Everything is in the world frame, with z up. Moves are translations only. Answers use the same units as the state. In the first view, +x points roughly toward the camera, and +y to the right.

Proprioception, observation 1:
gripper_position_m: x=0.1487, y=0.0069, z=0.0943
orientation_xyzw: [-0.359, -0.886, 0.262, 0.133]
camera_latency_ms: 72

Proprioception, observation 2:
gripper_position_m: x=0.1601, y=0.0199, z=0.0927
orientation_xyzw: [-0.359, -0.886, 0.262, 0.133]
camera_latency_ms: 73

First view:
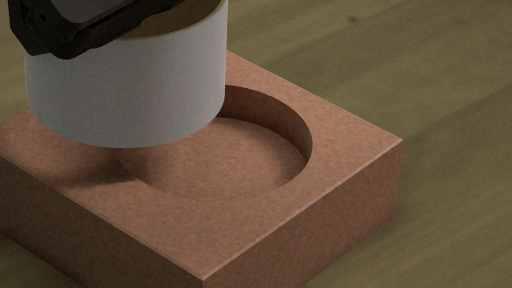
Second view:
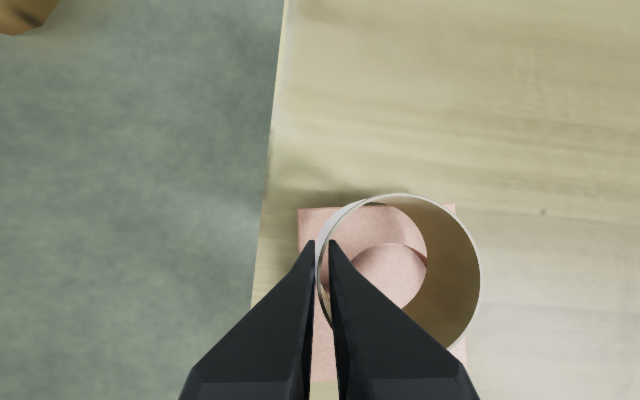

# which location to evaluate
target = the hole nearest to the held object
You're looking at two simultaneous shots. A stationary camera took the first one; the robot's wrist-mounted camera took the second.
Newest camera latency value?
73 ms

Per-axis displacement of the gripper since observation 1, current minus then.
x=0.0114, y=0.0130, z=-0.0016

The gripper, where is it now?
x=0.1601, y=0.0199, z=0.0927

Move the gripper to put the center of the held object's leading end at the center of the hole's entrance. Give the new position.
x=0.1704, y=0.0554, z=0.0770
